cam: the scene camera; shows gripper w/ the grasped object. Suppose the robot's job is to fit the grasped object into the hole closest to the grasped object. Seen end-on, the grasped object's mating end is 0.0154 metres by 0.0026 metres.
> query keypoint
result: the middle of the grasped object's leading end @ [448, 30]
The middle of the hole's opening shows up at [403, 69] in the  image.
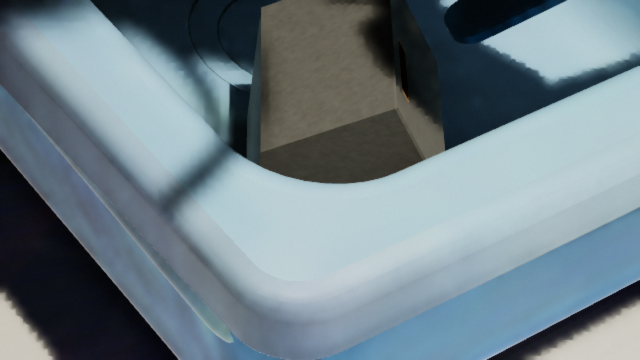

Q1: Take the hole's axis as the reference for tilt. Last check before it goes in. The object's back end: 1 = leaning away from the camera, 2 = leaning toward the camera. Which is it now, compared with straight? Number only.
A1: 1

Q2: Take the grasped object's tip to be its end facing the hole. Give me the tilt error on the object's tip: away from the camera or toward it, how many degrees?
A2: Toward the camera, 13°

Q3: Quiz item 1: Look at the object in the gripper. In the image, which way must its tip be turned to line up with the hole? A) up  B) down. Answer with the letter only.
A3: A

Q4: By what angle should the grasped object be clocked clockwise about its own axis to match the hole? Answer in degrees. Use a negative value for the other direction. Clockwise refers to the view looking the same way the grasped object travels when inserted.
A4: -1
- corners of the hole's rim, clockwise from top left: [398, 39], [405, 52], [408, 100], [401, 87]
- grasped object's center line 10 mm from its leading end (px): [487, 11]
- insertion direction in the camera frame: [-0.92, 0.29, 0.26]
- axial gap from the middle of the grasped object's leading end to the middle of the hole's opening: 12.9 mm
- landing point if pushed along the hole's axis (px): [396, 47]
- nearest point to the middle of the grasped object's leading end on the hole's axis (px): [454, 52]
